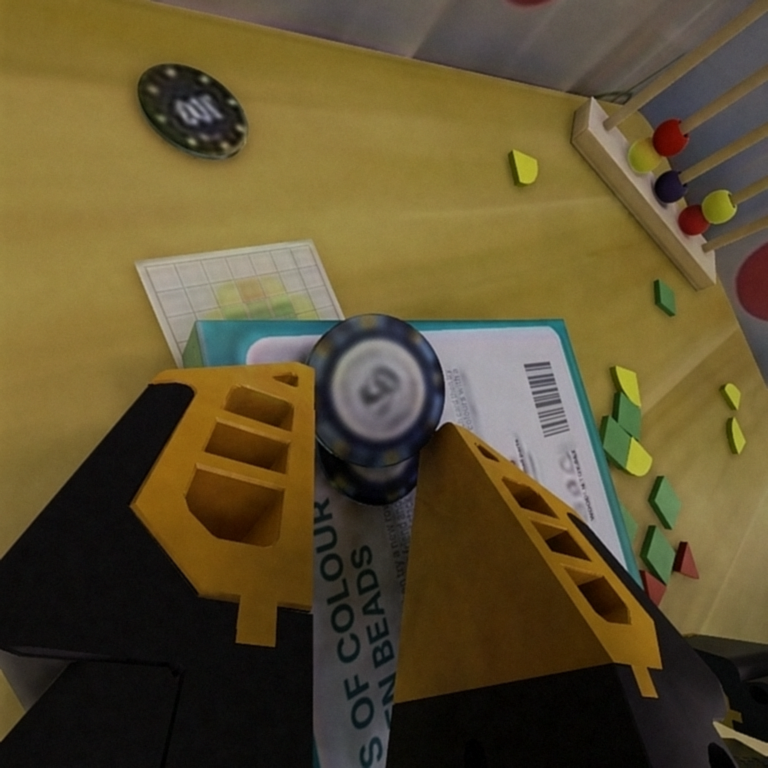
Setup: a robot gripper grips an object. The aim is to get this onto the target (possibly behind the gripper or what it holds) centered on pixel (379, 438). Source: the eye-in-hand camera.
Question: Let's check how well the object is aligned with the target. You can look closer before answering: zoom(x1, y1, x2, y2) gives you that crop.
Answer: zoom(170, 210, 480, 520)
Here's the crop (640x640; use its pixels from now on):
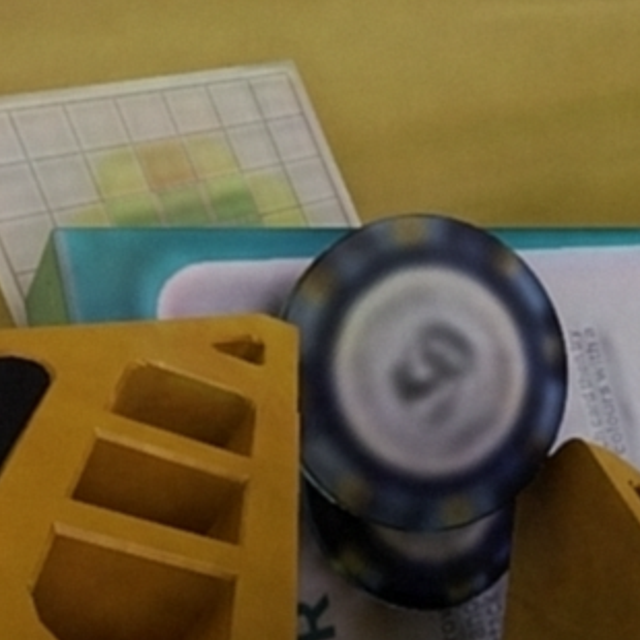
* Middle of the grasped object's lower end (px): (423, 372)
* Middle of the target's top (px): (431, 471)
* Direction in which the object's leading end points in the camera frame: [-0.39, 0.05, 0.92]
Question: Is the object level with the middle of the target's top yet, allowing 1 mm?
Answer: No
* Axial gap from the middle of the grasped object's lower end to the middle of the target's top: 17 mm
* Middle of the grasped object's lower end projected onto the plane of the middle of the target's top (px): (364, 398)
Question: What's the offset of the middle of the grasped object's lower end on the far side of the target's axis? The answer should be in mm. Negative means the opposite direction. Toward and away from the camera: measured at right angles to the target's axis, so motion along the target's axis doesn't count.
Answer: -7
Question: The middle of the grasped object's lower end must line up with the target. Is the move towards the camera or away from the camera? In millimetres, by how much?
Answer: Away, 7 mm
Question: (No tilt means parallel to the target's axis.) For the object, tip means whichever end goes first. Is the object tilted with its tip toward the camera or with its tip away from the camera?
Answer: It's tilted 11° with its tip away from the camera.
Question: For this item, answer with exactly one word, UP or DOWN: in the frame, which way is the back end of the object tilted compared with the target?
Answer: DOWN
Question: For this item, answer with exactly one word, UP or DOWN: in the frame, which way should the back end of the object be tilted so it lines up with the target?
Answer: UP
